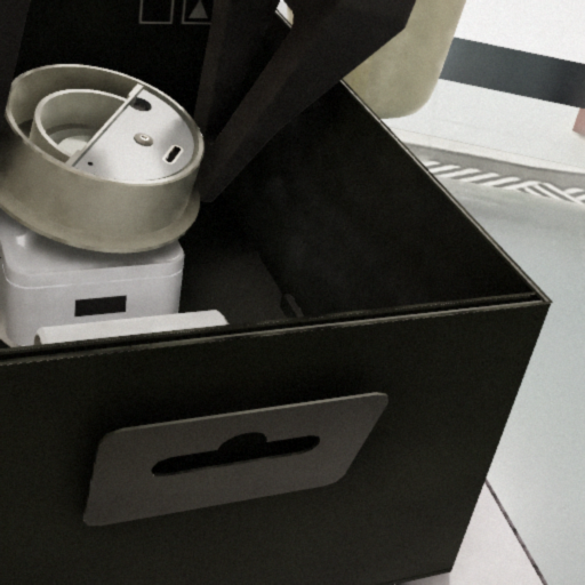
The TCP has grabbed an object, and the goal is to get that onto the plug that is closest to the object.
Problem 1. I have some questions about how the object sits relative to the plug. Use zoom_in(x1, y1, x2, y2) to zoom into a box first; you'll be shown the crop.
zoom_in(0, 0, 310, 310)
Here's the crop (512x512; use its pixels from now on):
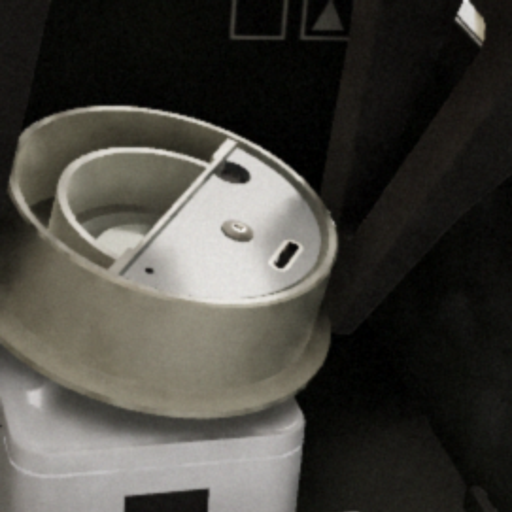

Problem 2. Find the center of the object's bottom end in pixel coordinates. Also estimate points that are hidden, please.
(149, 299)

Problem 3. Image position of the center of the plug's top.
(132, 348)

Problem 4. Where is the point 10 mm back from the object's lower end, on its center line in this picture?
(163, 247)

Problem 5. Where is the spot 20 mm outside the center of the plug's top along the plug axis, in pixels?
(136, 235)

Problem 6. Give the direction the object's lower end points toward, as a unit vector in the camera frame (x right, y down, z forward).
[-0.34, 0.71, 0.61]

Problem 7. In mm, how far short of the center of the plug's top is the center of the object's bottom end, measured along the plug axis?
10 mm

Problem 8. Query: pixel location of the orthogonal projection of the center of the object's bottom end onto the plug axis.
(134, 292)

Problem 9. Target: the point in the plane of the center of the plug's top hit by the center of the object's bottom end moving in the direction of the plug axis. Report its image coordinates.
(147, 354)

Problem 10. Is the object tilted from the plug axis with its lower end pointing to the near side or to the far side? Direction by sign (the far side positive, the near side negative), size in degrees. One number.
7

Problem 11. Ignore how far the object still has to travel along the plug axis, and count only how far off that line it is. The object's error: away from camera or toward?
Toward the camera.

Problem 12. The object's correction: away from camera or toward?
Away from the camera.

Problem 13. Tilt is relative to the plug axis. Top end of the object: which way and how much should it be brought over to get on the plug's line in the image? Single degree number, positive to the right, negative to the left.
-10°

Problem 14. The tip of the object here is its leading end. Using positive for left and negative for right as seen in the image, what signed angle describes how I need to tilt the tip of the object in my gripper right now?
-10°
